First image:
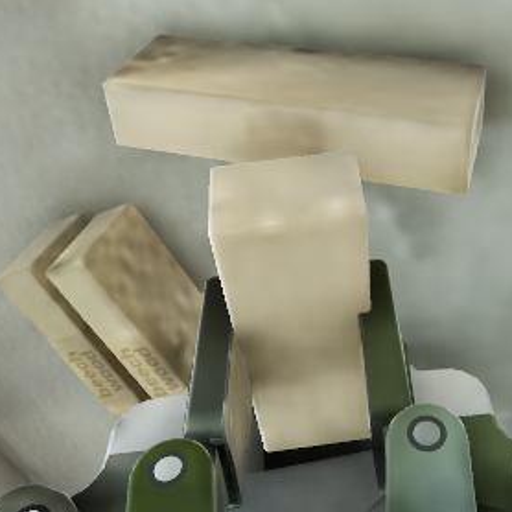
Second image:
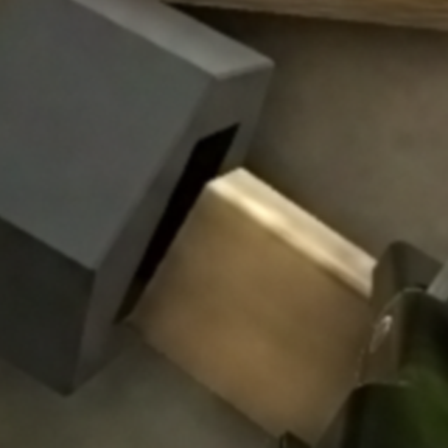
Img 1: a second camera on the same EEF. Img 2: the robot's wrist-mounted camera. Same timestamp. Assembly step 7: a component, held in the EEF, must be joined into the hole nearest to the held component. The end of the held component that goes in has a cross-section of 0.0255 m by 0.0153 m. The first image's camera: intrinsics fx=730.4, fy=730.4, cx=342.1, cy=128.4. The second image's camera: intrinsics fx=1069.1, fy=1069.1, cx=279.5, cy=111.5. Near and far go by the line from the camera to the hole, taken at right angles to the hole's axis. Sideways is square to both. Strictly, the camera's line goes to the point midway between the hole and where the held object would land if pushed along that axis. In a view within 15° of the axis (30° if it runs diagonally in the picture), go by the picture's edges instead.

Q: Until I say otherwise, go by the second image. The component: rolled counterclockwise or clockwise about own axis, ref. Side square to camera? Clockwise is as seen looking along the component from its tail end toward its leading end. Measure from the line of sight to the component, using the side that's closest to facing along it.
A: Counterclockwise
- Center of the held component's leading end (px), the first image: (317, 413)
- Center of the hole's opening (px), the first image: (309, 417)
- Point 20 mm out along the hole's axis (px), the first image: (292, 373)
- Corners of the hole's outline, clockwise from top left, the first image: (243, 390), (367, 365), (381, 448), (245, 474)
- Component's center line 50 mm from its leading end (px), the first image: (292, 284)
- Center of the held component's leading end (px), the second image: (182, 243)
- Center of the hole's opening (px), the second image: (177, 221)
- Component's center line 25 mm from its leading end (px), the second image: (325, 340)
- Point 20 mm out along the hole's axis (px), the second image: (296, 288)
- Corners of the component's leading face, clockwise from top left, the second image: (207, 179), (240, 165), (161, 299), (122, 326)
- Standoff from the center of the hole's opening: 0.0022 m
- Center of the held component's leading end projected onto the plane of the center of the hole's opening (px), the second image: (170, 236)
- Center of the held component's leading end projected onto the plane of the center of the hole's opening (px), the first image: (319, 418)
